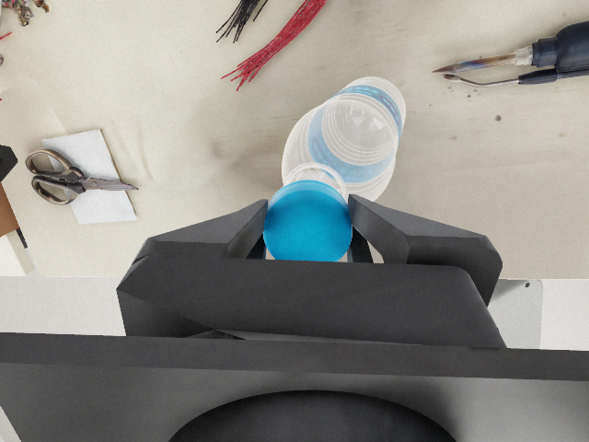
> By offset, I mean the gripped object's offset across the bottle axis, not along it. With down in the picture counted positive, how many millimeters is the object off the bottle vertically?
-4 mm

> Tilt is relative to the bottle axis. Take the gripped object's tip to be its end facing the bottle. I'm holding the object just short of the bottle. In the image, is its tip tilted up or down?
Down

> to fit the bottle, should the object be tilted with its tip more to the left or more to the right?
right

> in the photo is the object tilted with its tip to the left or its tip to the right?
left

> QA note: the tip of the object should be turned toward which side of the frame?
Right

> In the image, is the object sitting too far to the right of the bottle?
Yes
